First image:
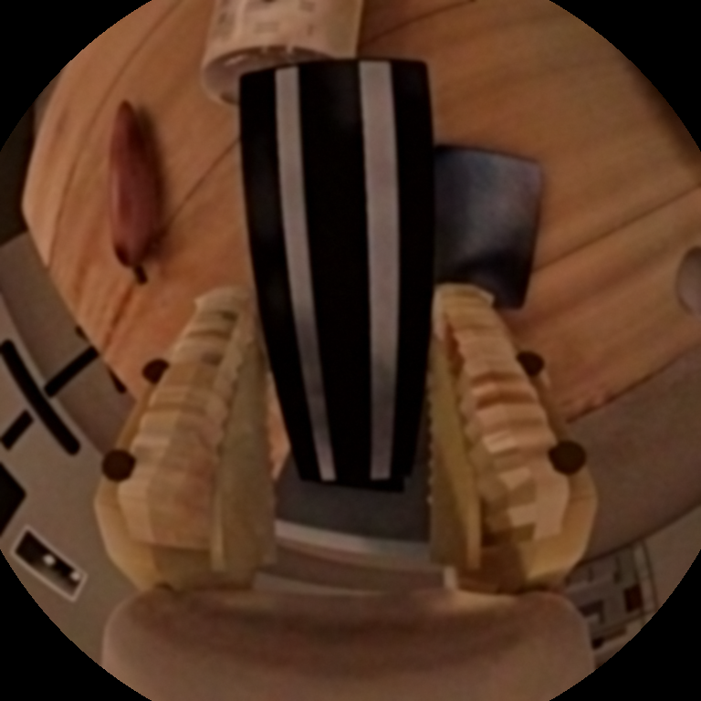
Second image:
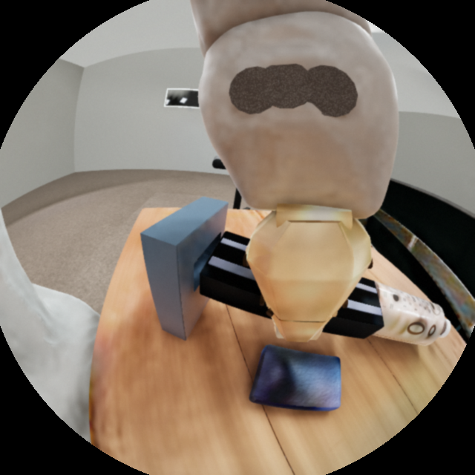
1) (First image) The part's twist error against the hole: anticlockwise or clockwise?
The twist error is anticlockwise.
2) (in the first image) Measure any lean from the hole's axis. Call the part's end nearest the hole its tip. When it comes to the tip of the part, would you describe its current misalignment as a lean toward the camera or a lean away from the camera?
Toward
